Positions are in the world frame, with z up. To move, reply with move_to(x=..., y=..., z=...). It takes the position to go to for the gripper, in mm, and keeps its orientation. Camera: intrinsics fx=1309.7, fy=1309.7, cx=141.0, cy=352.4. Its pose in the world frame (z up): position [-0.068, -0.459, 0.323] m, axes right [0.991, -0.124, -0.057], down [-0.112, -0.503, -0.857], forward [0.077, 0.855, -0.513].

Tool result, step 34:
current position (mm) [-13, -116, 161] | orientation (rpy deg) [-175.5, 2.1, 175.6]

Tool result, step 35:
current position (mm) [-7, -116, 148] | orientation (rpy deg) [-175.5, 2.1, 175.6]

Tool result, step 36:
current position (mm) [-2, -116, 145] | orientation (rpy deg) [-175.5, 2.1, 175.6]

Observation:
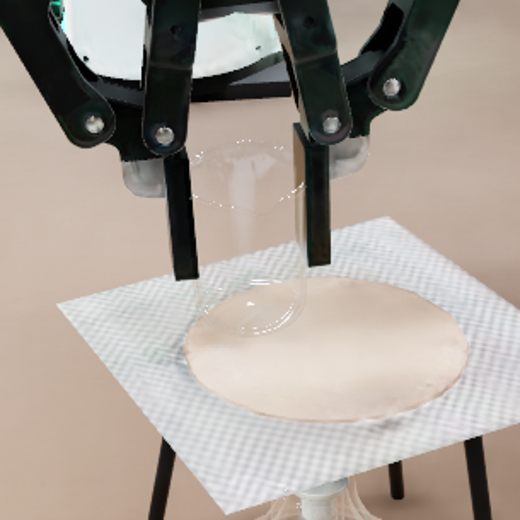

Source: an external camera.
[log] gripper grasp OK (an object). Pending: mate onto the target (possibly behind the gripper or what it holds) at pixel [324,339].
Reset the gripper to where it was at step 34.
move_to(x=-13, y=-116, z=161)

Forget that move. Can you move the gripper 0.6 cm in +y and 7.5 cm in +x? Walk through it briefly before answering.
Now at [-2, -116, 145]
Move by [75, 6, 0]
x: -2 + 75 = 73
y: -116 + 6 = -110
z: 145 + 0 = 145
So: move_to(x=73, y=-110, z=145)

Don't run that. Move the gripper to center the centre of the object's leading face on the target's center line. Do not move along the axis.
move_to(x=18, y=-130, z=145)
